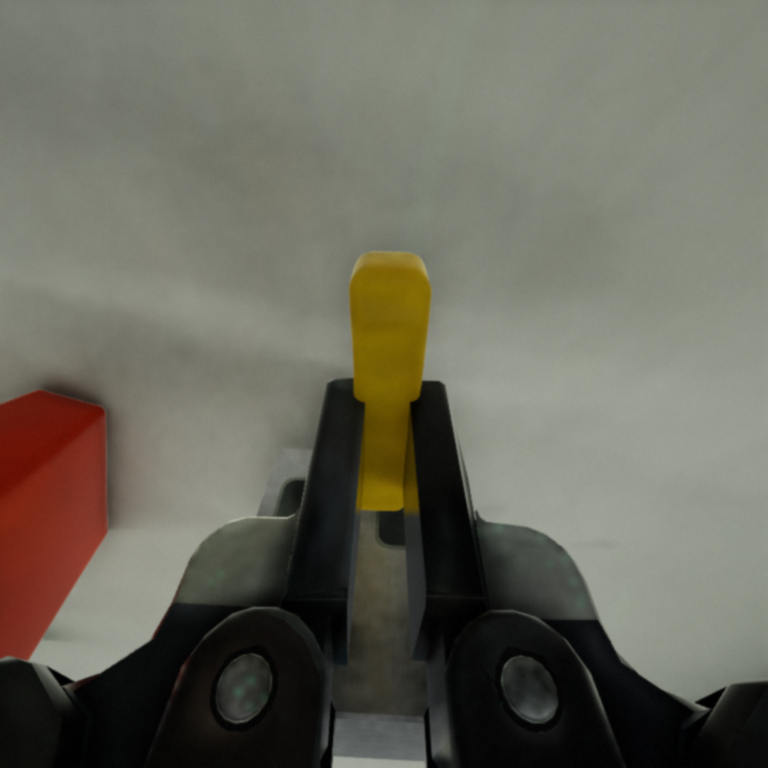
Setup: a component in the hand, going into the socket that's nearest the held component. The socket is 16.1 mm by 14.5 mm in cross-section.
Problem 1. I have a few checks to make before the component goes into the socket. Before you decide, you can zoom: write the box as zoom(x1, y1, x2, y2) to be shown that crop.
zoom(260, 330, 540, 610)
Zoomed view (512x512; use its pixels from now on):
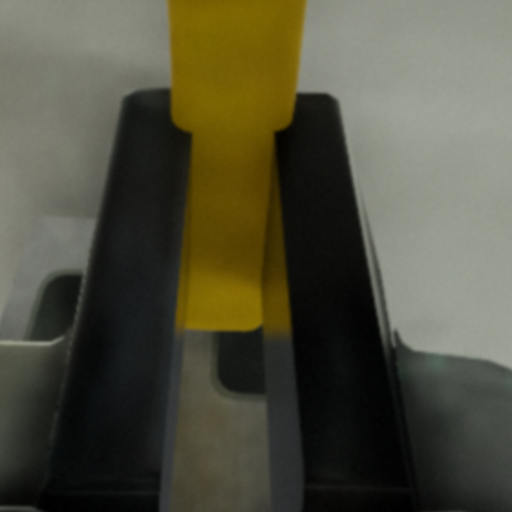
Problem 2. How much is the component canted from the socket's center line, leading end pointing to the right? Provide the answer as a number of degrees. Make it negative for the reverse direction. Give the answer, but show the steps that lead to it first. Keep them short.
Leading end at [220, 297]
30 mm back along its center line: [227, 102]
If it were straight, that would be at [232, 111]
The difference has a component of 6.5 px to the left
At about 10.39 px/mm, that's 6.5 / 10.39 = 0.6 mm
Its tail end leans asin(0.6 / 30) = 1° that way, so its leading end points to the right
=> 1
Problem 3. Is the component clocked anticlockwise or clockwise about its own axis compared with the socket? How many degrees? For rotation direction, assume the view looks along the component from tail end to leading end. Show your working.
Across its leading end, its midline runs from [179, 294] to [260, 299]
Matched to the socket, that would run from [179, 295] to [260, 299]
So it's rolled about 0°
=> 0 deg
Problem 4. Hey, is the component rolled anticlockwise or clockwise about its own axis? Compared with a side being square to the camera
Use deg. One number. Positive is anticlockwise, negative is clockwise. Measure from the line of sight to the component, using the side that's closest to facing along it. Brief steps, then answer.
Across its leading end, its midline runs from [179, 294] to [260, 299]
Square to the camera, that would run from [179, 295] to [260, 298]
So it's rolled about 1° clockwise
=> -1
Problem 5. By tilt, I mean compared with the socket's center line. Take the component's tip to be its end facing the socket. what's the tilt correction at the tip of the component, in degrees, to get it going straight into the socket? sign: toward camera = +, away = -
-2°
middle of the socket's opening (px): [274, 336]
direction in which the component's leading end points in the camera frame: [-0.03, 0.80, 0.59]
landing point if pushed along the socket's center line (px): [217, 334]
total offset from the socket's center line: 7.4 mm
